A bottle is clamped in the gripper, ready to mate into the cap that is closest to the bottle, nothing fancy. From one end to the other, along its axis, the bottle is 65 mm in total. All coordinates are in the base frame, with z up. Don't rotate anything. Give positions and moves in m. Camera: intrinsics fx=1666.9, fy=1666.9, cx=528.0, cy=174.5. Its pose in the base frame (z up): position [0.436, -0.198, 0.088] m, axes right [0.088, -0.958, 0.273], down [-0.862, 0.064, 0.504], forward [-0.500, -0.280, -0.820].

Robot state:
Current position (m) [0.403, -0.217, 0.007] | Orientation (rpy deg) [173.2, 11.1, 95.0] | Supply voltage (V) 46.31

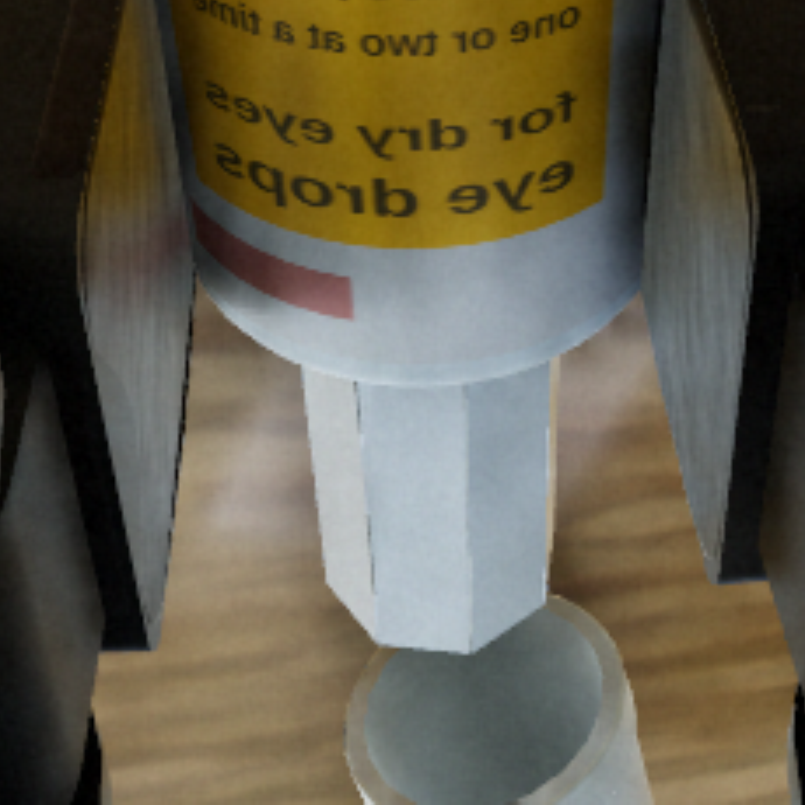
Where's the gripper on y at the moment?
-0.217 m
